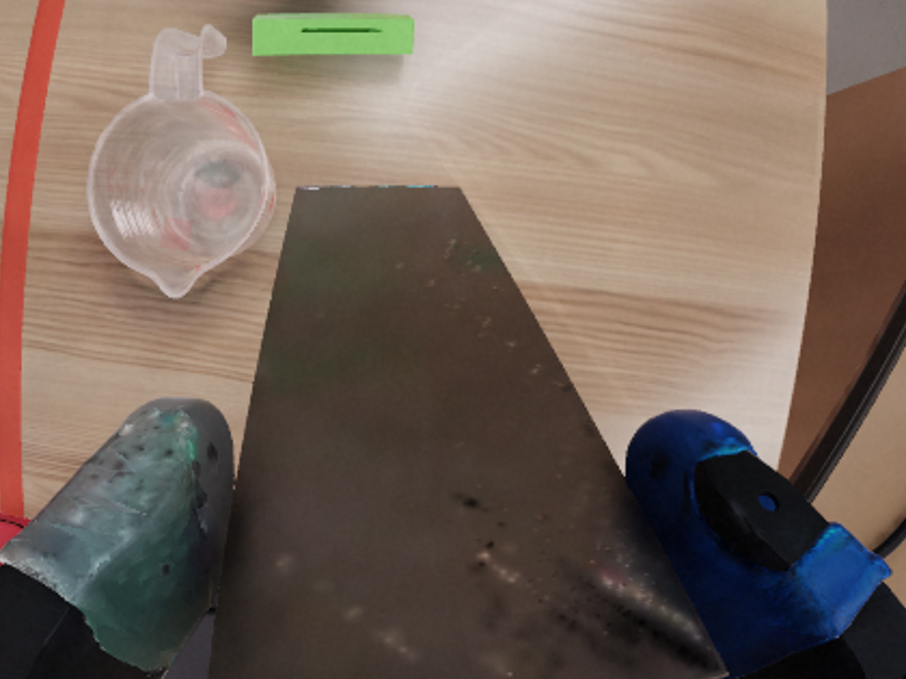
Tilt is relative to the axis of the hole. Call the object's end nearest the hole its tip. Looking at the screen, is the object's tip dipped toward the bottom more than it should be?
Yes

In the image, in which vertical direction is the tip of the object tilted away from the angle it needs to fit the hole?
Down

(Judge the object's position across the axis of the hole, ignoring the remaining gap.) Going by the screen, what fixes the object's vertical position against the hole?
Bring it higher

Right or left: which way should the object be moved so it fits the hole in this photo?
left

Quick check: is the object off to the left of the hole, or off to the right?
It's off to the right.
